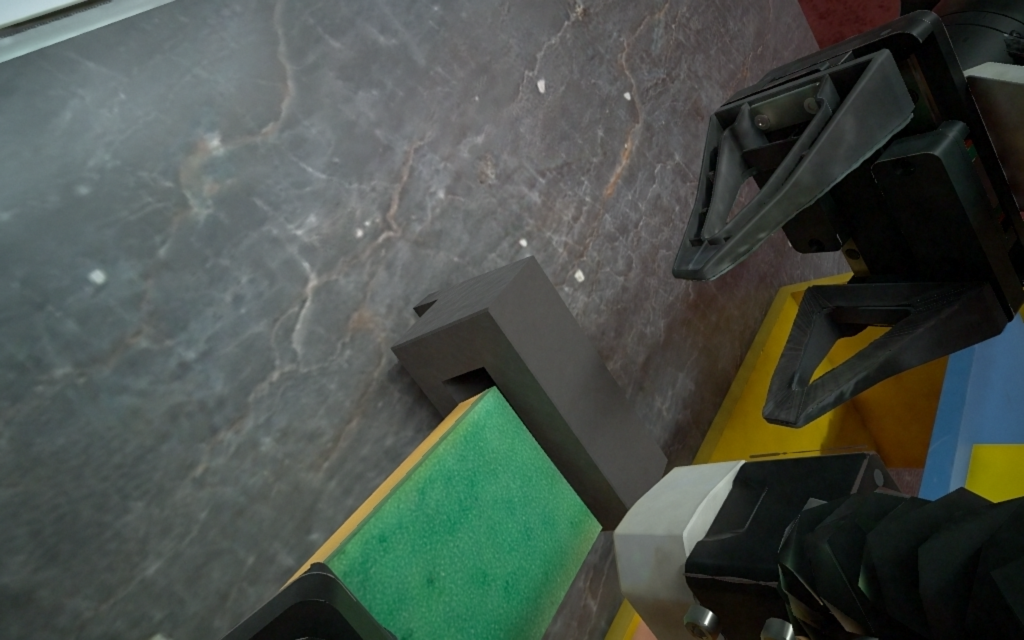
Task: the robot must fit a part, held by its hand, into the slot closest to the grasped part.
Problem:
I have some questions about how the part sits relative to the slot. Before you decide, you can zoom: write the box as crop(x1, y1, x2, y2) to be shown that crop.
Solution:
crop(290, 210, 720, 640)
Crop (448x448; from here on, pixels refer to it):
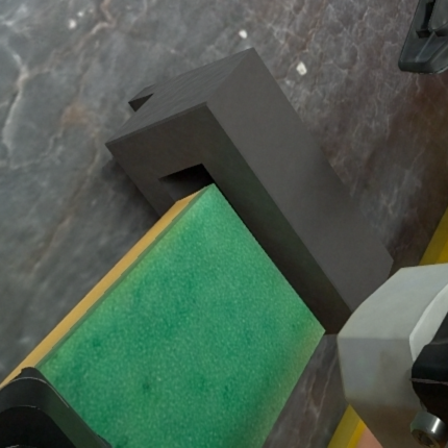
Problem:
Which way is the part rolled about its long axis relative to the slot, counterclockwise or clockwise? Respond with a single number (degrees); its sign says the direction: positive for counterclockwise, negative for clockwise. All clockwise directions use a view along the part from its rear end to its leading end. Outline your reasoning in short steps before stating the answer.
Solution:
Across its leading end, its midline runs from [195, 191] to [304, 334]
Matched to the slot, that would run from [202, 188] to [296, 334]
So it's rolled about 7° counterclockwise
So: +7
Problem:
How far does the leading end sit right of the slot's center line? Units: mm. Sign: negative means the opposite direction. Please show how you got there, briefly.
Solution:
Leading end at [251, 264], slot at [232, 242]
Gap along the axis ≈ 4.7 mm
Pushed straight in, it lands at [256, 254]
Its miss has a component of 26.7 px right
Scale that way ≈ 2.7 px/mm
Offset = 26.7 / 2.7 = 9.9 mm
So: +9.9
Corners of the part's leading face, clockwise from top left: [177, 199], [214, 182], [326, 330], [284, 337]
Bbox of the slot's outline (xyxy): [156, 163, 306, 311]
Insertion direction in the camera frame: [0.43, -0.55, 0.72]
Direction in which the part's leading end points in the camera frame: [0.50, -0.49, 0.71]
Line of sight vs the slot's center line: 53°
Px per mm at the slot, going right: 2.7
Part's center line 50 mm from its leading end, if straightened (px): [185, 379]
